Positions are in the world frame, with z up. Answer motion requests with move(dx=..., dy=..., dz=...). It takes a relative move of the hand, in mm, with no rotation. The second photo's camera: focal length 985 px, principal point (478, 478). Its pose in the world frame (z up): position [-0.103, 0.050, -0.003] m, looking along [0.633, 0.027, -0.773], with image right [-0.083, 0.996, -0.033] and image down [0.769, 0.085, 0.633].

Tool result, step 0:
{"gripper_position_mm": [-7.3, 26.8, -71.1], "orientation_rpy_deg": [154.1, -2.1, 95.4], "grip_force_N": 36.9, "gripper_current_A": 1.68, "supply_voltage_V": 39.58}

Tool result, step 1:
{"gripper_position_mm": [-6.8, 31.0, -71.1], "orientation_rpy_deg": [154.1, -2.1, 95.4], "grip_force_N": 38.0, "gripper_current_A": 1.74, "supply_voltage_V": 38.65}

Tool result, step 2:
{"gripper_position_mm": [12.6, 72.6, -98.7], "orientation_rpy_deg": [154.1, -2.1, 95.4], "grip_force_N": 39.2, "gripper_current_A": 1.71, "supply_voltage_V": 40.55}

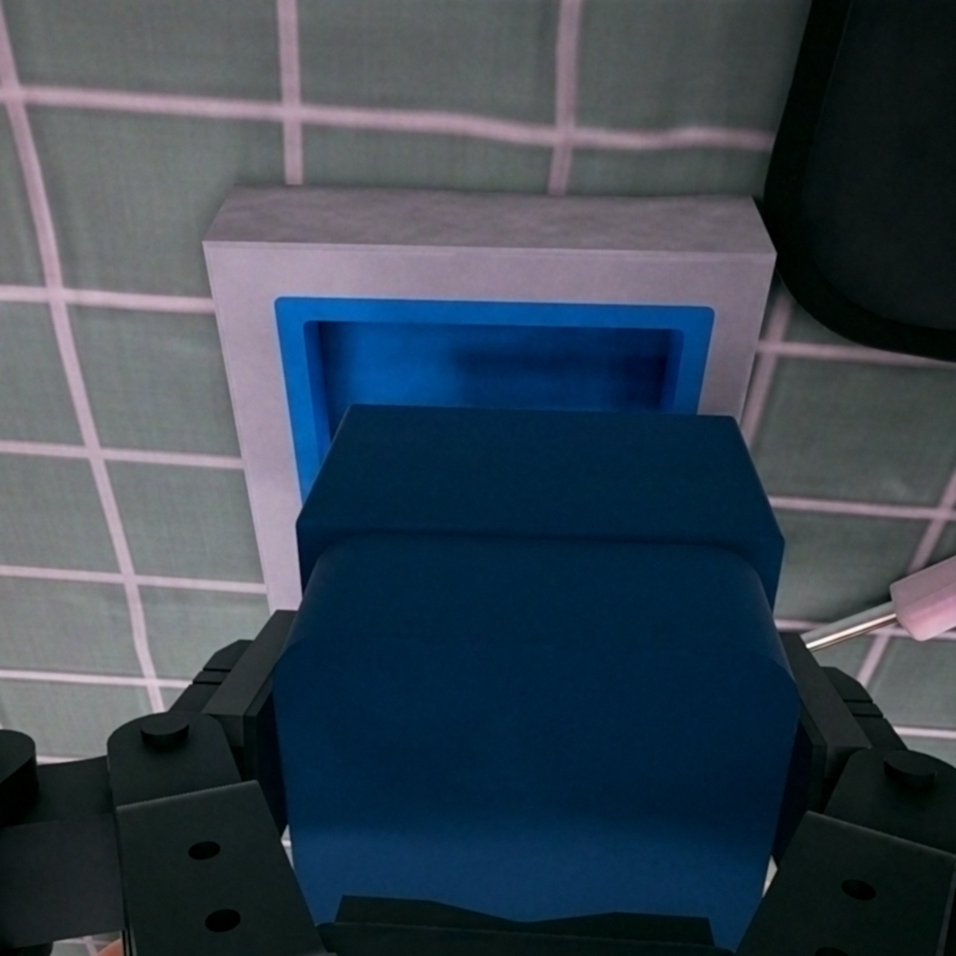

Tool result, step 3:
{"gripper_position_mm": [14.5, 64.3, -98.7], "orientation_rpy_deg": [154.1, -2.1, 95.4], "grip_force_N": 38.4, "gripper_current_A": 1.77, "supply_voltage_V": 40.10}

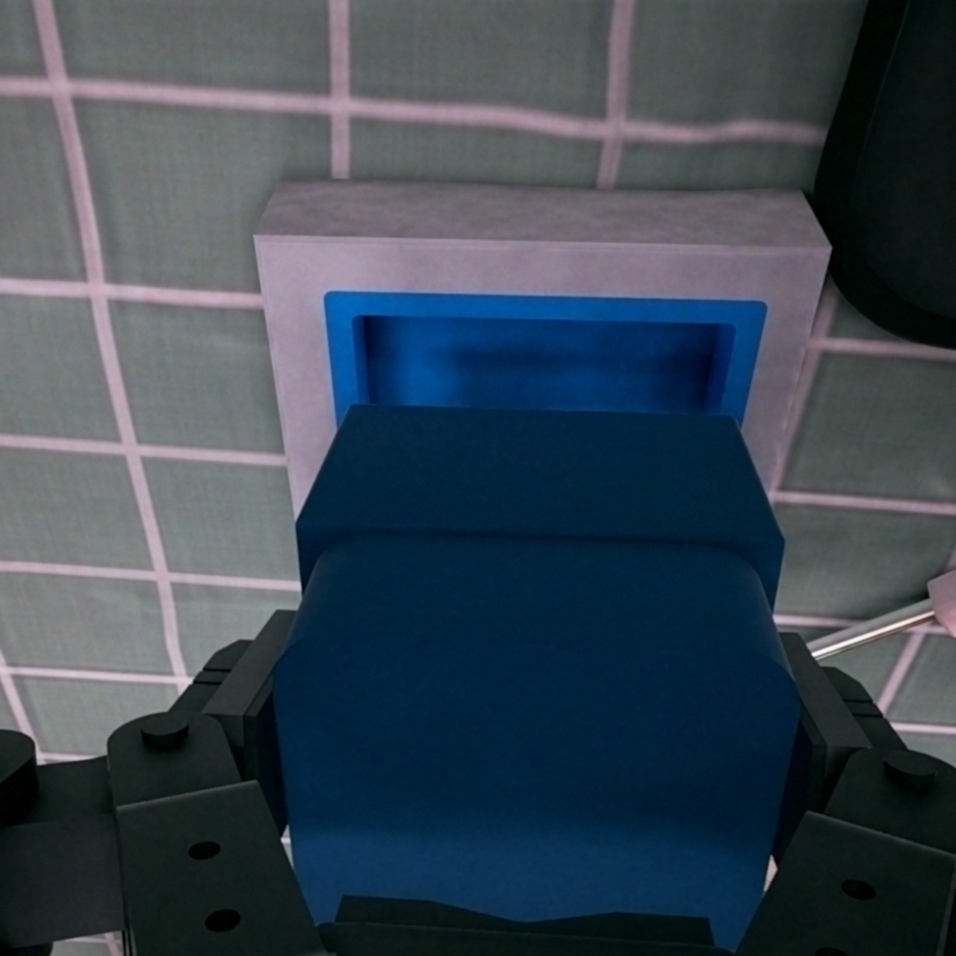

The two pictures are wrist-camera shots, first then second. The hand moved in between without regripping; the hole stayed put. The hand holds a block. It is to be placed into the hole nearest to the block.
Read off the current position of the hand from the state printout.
[14.5, 64.3, -98.7]
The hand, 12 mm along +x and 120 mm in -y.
move(dx=12.0, dy=-120.0, dz=0.0)
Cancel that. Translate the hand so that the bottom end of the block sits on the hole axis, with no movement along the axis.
move(dx=-7.5, dy=-0.5, dz=0.0)
